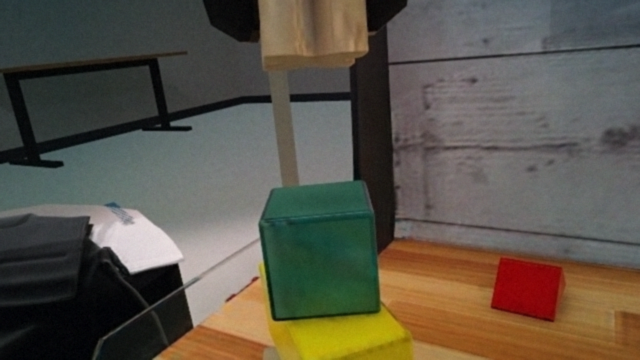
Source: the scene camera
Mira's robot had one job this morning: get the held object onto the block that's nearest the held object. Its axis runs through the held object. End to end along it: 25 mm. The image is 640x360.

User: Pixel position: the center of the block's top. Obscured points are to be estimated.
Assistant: (316, 197)

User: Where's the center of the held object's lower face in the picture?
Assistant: (312, 62)

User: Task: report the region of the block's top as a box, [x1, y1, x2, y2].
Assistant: [256, 178, 374, 221]

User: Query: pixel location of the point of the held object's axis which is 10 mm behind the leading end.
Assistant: (309, 21)

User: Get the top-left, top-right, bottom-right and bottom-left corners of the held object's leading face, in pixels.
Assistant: (263, 57), (370, 51), (350, 66), (263, 71)

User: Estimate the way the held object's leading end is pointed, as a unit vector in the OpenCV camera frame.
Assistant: [0.07, 0.99, 0.11]

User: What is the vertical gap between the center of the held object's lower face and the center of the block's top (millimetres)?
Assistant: 37

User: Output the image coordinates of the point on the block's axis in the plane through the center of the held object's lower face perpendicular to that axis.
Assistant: (301, 63)

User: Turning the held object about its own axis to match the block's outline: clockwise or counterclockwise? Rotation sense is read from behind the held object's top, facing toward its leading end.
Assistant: Clockwise

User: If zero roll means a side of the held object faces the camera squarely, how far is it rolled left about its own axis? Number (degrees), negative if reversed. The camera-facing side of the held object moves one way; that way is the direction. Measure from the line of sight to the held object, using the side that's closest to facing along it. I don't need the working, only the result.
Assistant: -7

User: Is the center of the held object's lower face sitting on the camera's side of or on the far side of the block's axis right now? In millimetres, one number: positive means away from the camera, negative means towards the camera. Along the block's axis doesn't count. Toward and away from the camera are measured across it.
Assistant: -2

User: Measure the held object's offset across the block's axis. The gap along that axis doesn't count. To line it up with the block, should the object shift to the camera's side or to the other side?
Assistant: the other side

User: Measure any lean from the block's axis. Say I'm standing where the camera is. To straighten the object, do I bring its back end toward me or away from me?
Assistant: Toward

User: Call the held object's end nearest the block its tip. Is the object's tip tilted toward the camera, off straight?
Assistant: Yes.

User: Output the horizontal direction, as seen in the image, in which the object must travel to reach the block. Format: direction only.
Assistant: left
